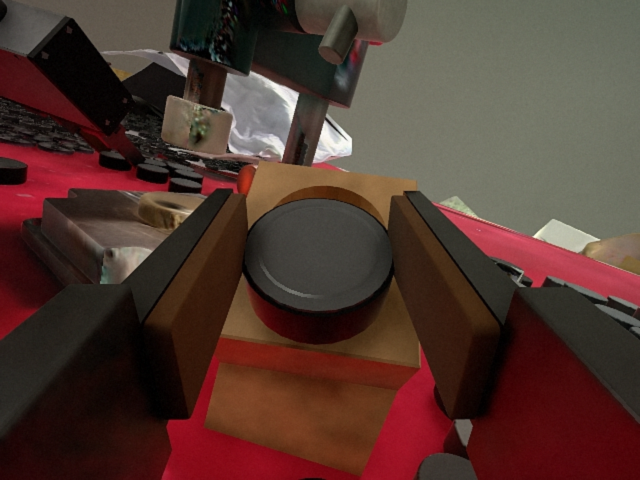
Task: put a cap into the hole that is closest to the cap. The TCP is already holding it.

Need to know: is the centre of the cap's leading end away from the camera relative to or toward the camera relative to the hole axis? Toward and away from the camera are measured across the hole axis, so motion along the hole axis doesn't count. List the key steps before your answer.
Leading end at (317, 283), hole at (325, 230)
Gap along the axis ≈ 10.1 mm
Pushed straight in, it lands at (316, 300)
Its miss has a component of 69.9 px toward the camera
Scale that way ≈ 2.92 px/mm
Offset = 69.9 / 2.92 = 23.9 mm
So: toward

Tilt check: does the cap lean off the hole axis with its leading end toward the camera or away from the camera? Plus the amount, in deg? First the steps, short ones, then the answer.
If it were straight, the cap would be seen about 27° from end-on
It's seen about 35° from end-on
Its rear end leans 35 - 27 = 8° away from the camera, so its leading end points toward the camera
So: 8 degrees toward

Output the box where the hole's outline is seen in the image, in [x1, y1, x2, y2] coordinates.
[264, 185, 387, 286]

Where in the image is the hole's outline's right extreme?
(387, 235)

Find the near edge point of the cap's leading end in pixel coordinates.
(312, 347)

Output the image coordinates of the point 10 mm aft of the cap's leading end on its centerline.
(318, 258)

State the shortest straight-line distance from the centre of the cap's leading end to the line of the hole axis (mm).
24.0
